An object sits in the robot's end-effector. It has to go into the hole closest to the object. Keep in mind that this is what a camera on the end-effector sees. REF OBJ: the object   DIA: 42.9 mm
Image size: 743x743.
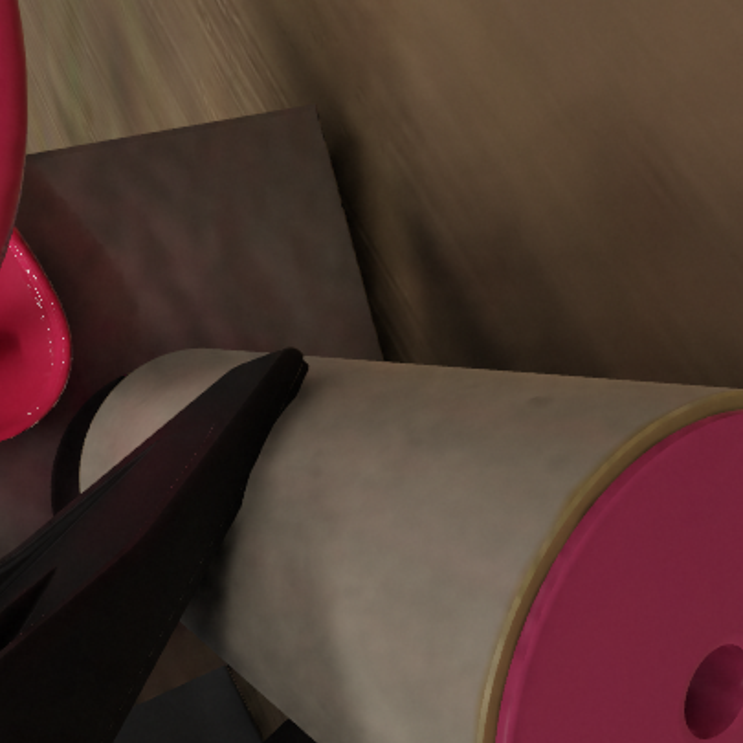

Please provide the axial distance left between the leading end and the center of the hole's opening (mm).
6.4

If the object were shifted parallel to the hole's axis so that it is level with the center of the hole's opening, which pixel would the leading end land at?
(189, 472)

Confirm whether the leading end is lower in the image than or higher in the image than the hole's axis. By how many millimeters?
3.5 mm higher

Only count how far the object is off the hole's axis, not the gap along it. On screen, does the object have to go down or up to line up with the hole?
Down

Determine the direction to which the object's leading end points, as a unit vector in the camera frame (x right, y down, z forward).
[-0.47, -0.20, 0.86]

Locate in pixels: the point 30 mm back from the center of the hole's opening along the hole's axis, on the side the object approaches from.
(240, 498)

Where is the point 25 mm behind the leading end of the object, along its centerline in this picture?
(263, 499)

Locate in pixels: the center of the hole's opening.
(179, 490)

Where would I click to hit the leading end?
(201, 473)

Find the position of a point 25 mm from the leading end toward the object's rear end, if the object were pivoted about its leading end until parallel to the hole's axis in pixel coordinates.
(255, 476)

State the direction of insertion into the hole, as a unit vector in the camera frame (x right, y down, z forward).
[-0.43, -0.07, 0.90]

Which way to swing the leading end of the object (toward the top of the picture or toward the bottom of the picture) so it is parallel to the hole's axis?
Down

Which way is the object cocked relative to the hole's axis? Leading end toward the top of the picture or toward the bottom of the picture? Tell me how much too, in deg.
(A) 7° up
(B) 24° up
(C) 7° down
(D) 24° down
A

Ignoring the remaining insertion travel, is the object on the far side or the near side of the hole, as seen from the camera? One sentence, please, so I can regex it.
It is on the far side.

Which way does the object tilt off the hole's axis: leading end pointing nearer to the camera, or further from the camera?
Nearer

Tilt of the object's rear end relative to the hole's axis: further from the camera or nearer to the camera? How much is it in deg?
4° further

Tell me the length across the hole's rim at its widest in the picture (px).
250

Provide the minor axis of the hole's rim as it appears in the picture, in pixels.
240

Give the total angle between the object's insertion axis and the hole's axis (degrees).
8
